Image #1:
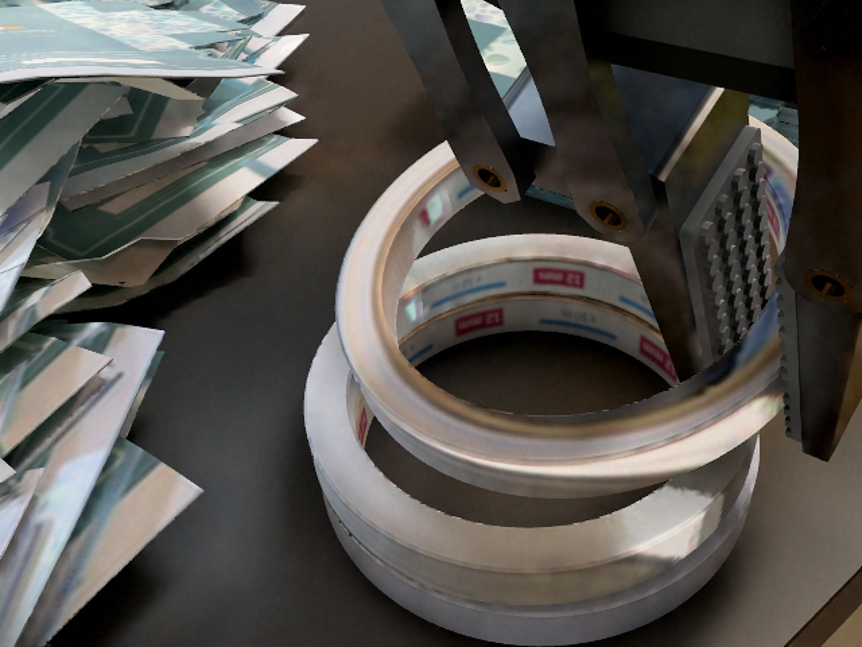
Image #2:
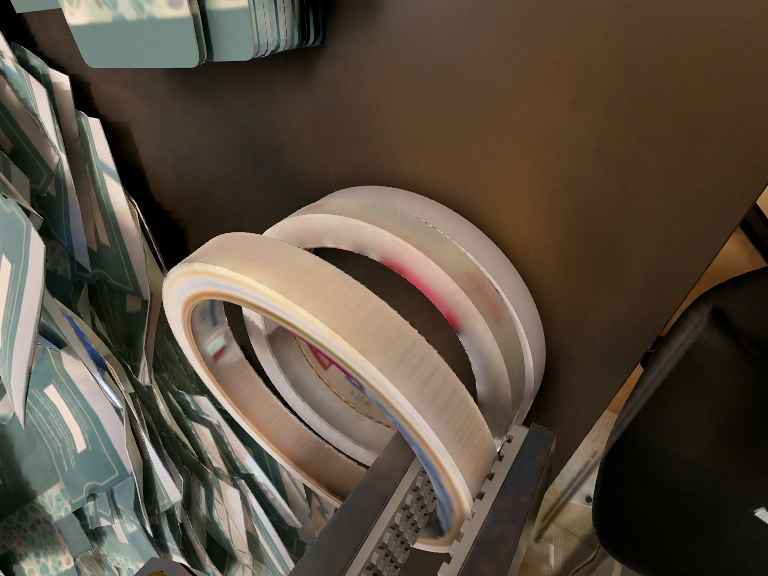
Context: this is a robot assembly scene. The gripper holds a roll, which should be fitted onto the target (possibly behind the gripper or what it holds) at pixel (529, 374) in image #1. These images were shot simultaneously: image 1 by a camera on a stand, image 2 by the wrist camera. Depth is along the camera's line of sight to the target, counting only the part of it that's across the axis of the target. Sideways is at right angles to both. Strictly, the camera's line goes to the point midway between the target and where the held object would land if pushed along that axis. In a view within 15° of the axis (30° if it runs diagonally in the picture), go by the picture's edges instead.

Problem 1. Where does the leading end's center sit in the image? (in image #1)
[581, 288]
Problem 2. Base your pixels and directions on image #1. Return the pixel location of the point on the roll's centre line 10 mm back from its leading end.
[574, 254]
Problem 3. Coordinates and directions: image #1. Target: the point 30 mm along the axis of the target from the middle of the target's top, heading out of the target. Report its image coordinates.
[529, 265]
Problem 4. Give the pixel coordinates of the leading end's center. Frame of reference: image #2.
[333, 387]
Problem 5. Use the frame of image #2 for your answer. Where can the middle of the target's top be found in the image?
[358, 364]
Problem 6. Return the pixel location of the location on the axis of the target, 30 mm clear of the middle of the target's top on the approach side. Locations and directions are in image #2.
[294, 434]
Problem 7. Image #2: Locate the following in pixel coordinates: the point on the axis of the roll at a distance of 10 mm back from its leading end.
[307, 417]
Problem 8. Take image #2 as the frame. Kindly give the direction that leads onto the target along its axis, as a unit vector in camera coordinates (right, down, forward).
[0.51, -0.50, 0.70]
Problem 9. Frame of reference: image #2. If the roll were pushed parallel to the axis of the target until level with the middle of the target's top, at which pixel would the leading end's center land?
[372, 344]
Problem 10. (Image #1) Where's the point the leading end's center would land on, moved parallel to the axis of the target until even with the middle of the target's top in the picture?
[577, 356]
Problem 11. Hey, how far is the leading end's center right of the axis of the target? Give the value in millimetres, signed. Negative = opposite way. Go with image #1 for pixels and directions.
10.0
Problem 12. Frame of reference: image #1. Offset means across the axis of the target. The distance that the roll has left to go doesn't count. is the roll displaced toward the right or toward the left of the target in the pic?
toward the right
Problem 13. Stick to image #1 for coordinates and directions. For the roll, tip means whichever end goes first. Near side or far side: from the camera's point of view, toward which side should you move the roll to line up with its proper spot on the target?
Near side
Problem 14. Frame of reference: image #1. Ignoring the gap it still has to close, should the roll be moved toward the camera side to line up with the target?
Yes
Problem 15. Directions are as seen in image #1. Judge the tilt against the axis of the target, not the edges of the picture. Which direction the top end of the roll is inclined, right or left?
It is inclined to the left.
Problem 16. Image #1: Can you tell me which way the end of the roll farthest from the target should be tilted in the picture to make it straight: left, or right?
Right
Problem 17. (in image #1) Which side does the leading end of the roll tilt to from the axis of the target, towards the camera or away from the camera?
Away
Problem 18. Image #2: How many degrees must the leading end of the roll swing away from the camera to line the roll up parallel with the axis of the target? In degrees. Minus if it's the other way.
11
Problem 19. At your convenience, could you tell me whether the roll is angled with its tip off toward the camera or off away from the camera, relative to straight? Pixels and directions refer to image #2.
Toward
